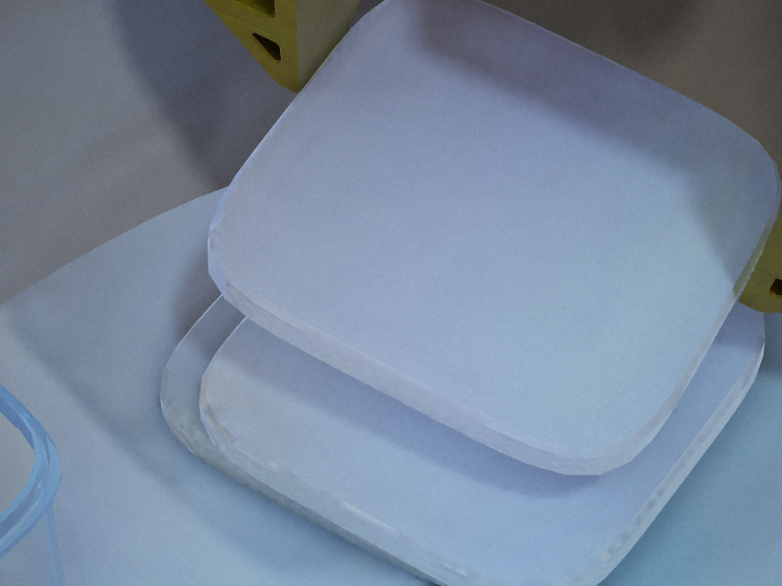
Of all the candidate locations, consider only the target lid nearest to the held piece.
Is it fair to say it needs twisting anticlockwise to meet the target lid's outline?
No
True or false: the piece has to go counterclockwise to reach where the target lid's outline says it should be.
False.
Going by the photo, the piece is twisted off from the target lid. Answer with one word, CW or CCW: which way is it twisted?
CCW
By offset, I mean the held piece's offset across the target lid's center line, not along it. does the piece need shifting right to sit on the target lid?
no
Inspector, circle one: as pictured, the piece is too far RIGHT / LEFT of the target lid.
Right
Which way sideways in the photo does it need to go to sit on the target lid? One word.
left
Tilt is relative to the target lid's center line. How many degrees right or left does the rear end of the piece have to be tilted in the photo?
9.2° left.
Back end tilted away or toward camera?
toward
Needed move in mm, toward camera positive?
6.6 mm
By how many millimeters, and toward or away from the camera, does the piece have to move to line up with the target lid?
6.6 mm toward the camera.
